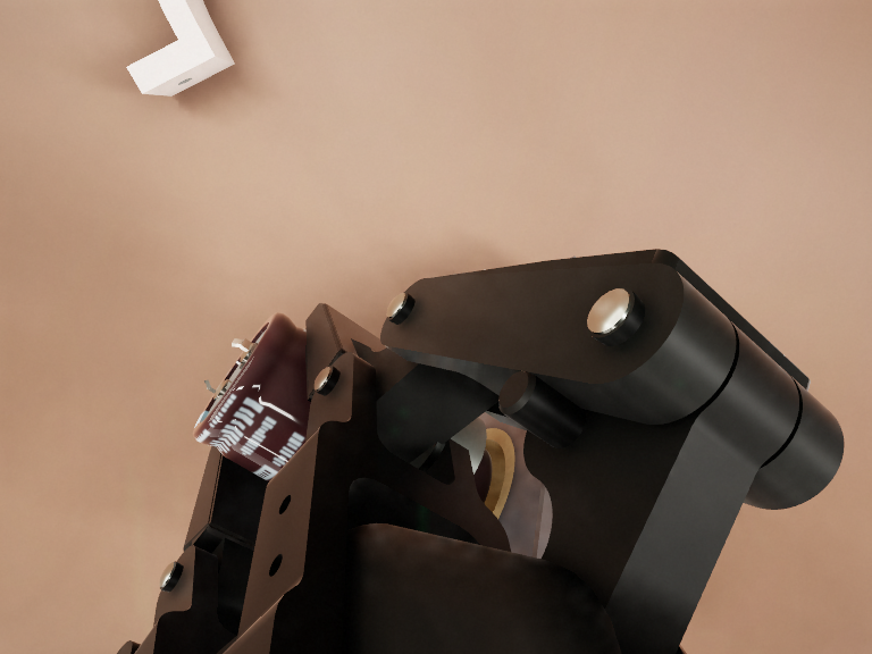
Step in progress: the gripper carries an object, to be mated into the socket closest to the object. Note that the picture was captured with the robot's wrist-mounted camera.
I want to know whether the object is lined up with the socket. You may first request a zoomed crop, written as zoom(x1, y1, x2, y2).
zoom(60, 144, 570, 654)
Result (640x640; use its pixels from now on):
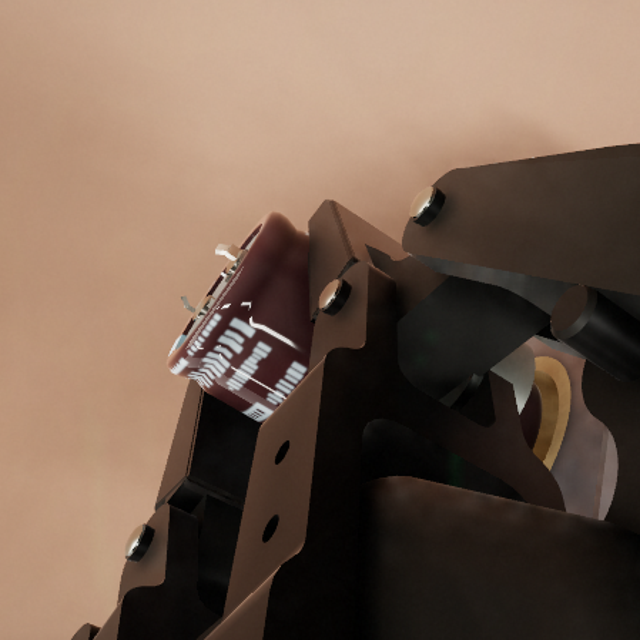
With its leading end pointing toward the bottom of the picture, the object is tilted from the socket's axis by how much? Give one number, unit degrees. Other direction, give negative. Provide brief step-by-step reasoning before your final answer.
Leading end at (490, 453)
50 mm back along its center line: (271, 317)
If it were straight, that would be at (273, 313)
The difference has a component of 4.9 px toward the bottom of the picture
At about 5.79 px/mm, that's 4.9 / 5.79 = 0.8 mm
Its tail end leans asin(0.8 / 50) = 1° that way, so its leading end points toward the top of the picture
Answer: -1
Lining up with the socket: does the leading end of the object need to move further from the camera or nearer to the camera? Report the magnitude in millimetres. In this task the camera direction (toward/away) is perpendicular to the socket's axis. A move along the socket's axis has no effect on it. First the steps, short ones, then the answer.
Leading end at (490, 453), socket at (493, 454)
Gap along the axis ≈ 2.3 mm
Pushed straight in, it lands at (499, 458)
Its miss has a component of 7.6 px nearer to the camera
Scale that way ≈ 2.26 px/mm
Offset = 7.6 / 2.26 = 3.4 mm
Answer: 3.4 mm further
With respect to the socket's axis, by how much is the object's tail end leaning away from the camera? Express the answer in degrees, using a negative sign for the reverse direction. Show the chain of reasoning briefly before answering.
Leading end at (490, 453)
50 mm back along its center line: (271, 317)
If it were straight, that would be at (273, 313)
The difference has a component of 0.0 px further from the camera
At about 0.8 px/mm, that's 0.0 / 0.8 = 0.0 mm
Its tail end leans asin(0.0 / 50) = 0° that way
Answer: 0
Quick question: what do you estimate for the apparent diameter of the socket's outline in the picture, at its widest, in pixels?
199
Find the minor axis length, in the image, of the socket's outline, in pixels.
86
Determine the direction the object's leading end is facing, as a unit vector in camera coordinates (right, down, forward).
[0.78, 0.56, 0.28]
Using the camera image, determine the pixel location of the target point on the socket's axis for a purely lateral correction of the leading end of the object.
(484, 448)
